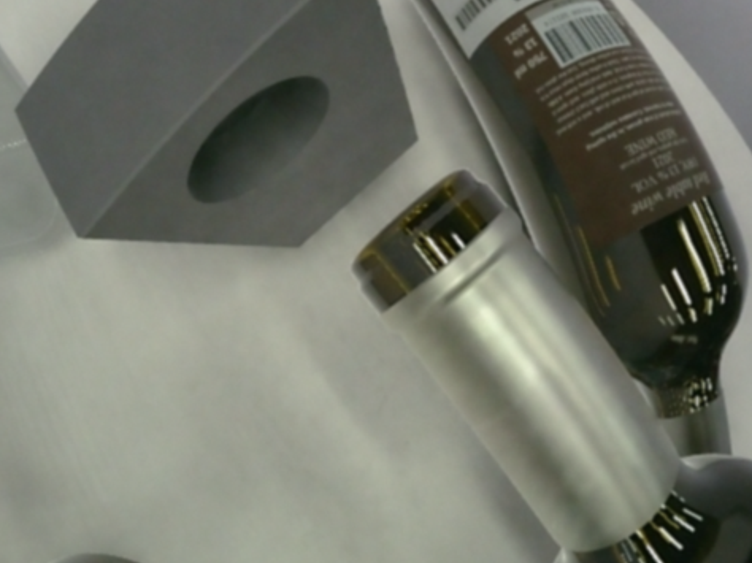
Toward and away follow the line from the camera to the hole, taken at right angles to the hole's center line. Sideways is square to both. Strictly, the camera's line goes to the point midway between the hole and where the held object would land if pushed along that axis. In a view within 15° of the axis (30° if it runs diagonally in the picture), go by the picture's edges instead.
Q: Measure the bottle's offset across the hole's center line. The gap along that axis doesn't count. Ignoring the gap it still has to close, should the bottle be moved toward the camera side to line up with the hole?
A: Yes
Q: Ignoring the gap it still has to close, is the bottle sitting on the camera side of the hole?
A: No
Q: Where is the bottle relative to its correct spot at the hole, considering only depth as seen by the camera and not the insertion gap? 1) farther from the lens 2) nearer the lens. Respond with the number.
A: 1
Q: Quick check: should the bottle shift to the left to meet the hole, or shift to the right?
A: It should shift to the left.
